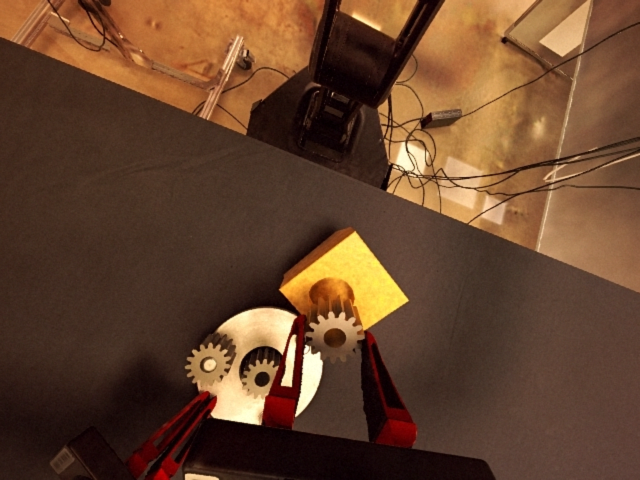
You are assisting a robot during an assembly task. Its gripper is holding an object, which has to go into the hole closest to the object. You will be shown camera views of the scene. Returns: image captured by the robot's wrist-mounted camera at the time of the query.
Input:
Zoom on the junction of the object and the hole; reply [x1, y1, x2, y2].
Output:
[290, 230, 410, 350]
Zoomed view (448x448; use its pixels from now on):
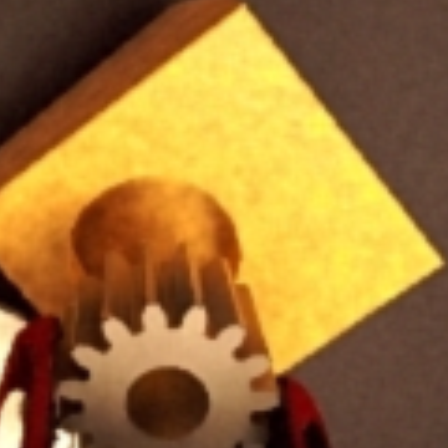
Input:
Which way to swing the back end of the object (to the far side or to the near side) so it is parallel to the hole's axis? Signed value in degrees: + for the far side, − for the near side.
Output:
-1
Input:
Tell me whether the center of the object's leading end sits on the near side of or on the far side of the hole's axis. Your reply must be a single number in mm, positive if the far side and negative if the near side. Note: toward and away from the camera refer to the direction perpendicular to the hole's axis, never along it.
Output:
3
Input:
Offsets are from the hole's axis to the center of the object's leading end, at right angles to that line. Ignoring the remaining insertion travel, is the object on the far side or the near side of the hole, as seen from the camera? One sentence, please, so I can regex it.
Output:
It is on the far side.
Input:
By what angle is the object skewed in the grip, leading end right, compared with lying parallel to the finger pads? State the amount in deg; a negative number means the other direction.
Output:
0
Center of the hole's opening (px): (153, 257)
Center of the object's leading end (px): (160, 325)
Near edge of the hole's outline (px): (147, 175)
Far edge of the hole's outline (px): (160, 336)
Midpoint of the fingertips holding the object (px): (165, 352)
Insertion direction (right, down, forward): [0.01, -0.21, 0.98]
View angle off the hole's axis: 28°
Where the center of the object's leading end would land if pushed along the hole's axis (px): (155, 267)
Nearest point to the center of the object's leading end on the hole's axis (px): (158, 315)
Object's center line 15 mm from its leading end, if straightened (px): (164, 368)
